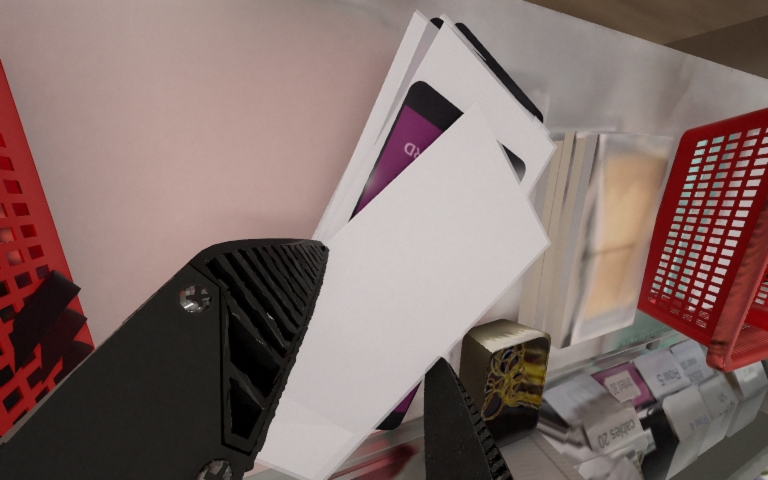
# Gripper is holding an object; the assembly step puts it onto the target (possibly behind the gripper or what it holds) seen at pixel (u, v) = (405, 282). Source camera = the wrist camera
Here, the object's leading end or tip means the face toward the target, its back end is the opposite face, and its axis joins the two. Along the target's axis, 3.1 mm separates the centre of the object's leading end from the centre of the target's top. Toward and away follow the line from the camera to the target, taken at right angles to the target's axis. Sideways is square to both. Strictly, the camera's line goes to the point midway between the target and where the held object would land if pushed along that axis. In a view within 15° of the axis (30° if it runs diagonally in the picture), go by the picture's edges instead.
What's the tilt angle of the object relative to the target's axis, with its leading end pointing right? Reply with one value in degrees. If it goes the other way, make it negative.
1

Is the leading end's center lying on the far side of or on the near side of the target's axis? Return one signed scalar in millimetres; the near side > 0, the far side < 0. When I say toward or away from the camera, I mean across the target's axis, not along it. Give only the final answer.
-3.1

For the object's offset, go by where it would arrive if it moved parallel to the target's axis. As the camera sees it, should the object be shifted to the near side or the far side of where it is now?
the near side

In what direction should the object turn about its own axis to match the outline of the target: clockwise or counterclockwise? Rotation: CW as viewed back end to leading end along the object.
Counterclockwise

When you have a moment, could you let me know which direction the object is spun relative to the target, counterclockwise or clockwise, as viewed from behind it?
Clockwise

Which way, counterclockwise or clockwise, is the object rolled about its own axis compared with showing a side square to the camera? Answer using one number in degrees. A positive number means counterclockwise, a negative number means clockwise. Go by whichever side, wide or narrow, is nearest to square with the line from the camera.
8
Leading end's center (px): [390, 309]
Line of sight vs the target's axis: 34°
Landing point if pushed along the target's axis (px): [388, 306]
